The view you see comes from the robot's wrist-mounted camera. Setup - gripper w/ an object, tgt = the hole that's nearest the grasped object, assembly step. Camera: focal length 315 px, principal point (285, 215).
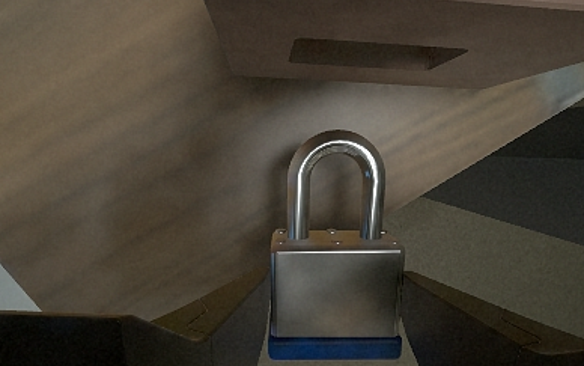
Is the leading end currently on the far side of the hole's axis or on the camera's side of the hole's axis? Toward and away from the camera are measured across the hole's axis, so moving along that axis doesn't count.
Far side

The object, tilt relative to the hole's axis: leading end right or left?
Left

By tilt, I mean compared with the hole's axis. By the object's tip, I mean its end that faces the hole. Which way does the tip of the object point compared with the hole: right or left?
Left

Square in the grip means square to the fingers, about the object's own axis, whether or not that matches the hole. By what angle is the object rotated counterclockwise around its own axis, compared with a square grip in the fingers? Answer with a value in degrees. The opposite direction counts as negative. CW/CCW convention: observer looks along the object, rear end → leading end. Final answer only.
-4
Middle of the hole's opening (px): (370, 56)
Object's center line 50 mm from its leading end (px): (332, 286)
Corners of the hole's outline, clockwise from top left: (294, 37), (473, 49), (426, 71), (287, 62)
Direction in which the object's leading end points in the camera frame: [0.00, -0.98, -0.21]
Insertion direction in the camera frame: [0.04, -0.98, -0.20]
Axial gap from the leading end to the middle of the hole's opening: 18 mm
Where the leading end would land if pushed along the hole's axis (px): (342, 63)
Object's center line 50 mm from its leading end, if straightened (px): (327, 286)
